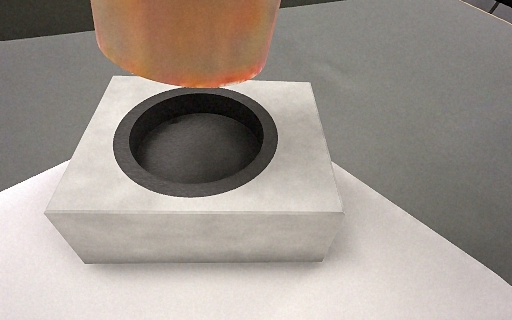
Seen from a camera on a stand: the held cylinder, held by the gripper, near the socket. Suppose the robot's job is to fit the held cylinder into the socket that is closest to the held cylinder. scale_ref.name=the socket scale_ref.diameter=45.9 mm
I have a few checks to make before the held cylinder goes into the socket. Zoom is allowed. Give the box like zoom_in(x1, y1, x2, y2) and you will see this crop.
zoom_in(30, 0, 300, 270)
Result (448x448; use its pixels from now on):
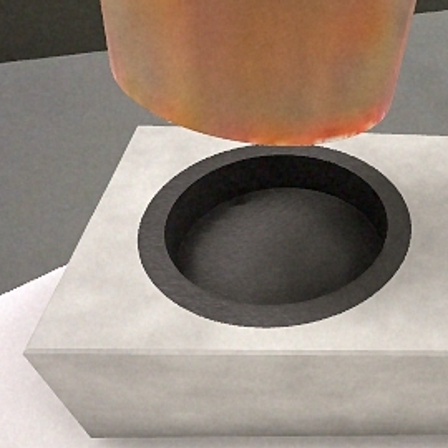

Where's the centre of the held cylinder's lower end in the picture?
(260, 73)

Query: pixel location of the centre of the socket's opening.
(279, 219)

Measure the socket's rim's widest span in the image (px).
224 px

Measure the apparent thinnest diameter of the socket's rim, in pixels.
149 px

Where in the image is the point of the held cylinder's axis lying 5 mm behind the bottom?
(262, 42)

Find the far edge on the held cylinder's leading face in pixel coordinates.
(254, 21)

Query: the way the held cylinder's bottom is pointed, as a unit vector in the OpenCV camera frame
[-0.20, 0.71, 0.68]

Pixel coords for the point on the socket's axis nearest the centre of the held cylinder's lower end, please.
(264, 73)

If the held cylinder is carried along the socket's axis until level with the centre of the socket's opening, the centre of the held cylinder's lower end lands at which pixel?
(276, 219)

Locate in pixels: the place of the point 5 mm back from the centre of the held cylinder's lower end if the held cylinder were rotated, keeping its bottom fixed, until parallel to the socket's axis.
(257, 42)

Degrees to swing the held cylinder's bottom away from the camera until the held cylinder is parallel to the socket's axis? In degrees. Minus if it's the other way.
1.9

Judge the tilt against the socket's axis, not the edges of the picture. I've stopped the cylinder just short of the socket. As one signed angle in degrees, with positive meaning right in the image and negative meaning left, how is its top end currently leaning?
8.8°

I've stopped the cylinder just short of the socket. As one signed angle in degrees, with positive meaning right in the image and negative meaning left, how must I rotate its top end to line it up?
-8.8°
